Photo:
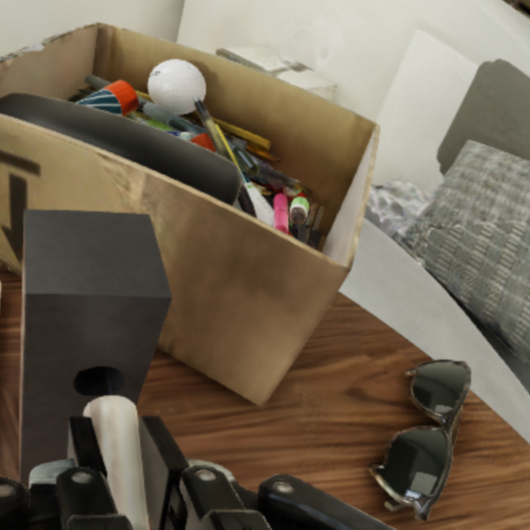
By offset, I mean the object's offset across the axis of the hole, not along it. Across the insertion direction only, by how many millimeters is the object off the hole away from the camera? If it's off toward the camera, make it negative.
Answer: -4 mm
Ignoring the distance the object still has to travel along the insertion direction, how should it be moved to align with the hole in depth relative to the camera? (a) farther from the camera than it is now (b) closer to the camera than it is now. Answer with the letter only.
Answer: a
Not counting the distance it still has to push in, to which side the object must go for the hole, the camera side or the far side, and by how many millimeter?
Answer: To the far side, 4 mm.
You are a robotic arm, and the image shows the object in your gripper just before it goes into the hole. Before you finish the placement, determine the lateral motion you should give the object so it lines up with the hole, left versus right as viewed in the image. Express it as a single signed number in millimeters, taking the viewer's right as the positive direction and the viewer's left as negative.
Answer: -2 mm
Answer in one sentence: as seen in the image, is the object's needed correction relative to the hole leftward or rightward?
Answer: Its needed correction is leftward.
